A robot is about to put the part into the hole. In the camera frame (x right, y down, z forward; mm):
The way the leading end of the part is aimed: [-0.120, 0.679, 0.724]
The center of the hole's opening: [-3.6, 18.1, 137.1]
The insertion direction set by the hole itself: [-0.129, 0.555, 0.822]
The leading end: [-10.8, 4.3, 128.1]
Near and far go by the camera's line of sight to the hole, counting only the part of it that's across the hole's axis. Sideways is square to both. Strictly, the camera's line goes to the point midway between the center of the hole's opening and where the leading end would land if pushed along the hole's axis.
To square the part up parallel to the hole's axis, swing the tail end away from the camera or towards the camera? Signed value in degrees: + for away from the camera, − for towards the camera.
-9
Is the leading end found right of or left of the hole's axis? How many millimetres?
Left, 9.8 mm
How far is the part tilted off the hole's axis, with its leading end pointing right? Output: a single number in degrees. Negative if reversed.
1
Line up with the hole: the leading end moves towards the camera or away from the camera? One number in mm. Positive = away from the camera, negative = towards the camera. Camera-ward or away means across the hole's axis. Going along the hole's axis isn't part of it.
-5.3
